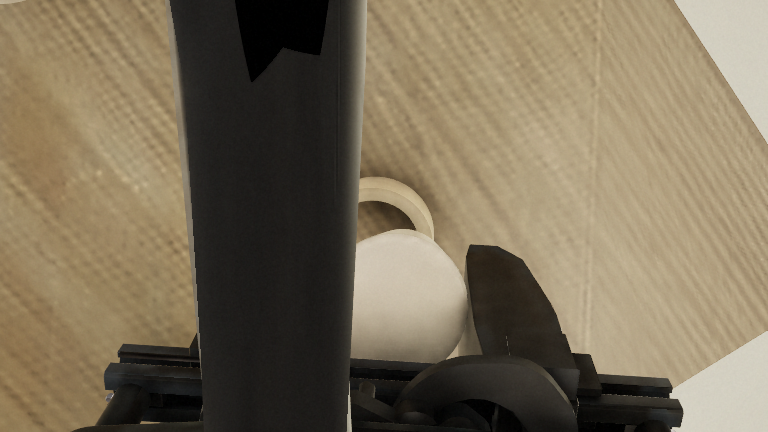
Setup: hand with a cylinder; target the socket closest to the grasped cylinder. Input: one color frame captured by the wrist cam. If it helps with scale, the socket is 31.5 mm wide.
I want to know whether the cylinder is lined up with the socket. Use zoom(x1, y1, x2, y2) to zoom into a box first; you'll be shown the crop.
zoom(240, 32, 640, 432)
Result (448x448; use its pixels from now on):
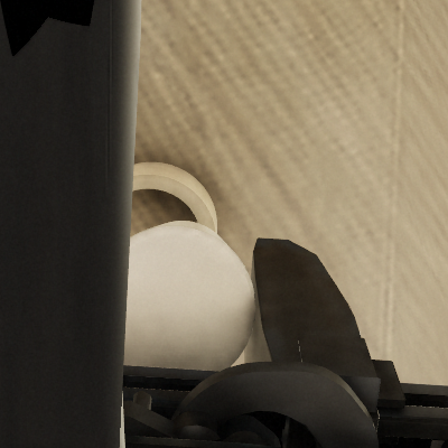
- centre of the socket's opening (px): [148, 239]
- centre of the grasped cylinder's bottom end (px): [182, 272]
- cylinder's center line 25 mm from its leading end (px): [178, 279]
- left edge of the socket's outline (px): [96, 230]
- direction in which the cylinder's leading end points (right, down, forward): [0.06, 0.00, 1.00]
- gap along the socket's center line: 2.06 cm
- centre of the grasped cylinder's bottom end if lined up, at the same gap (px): [143, 263]
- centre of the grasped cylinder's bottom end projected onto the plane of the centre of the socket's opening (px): [185, 247]

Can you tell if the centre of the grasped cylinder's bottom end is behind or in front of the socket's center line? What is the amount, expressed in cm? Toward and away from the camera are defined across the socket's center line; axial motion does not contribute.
behind, 0.04 cm

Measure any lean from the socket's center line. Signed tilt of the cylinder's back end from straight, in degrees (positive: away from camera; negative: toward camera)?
-17.0°
